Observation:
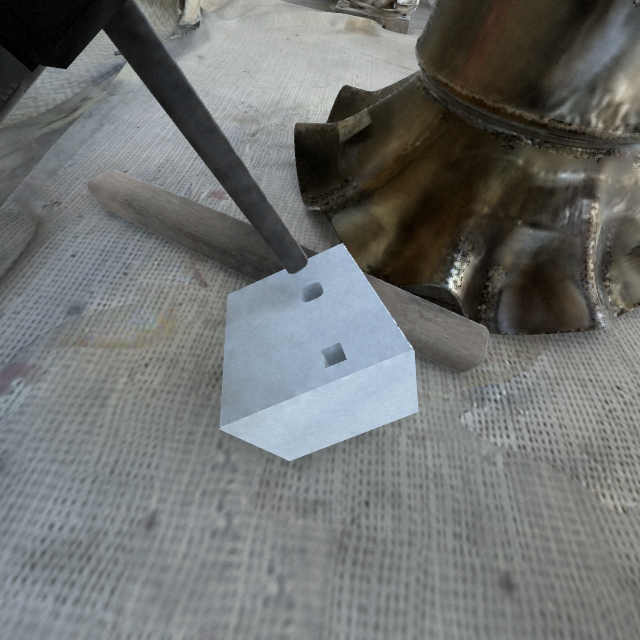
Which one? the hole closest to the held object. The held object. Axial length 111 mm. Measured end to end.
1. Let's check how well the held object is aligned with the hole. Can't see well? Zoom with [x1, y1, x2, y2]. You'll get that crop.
[210, 170, 390, 350]
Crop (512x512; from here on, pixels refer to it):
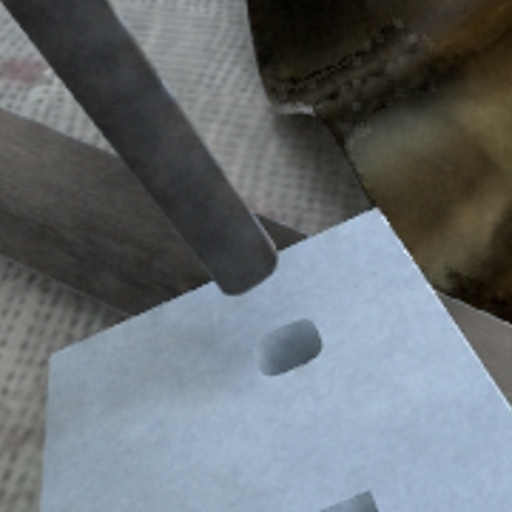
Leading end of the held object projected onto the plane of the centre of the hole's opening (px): (293, 355)
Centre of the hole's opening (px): (287, 347)
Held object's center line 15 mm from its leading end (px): (165, 152)
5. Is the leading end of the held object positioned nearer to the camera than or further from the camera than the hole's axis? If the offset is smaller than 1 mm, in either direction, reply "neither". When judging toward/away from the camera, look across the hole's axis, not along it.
Nearer
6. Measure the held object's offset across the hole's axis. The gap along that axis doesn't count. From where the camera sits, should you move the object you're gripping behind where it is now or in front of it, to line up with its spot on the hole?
Behind
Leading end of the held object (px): (253, 275)
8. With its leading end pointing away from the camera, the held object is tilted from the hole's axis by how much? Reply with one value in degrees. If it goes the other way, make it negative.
-11.8
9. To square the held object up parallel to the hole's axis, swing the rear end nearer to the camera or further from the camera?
Nearer
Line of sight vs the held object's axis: 69.7°
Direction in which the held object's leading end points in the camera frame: [0.51, 0.66, 0.55]
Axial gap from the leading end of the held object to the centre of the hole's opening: 1.25 cm
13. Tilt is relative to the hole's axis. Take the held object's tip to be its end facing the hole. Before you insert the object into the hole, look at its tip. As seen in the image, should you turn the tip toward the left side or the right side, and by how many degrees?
The left side, 9.0 degrees
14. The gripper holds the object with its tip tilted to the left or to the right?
The tip is tilted to the right.
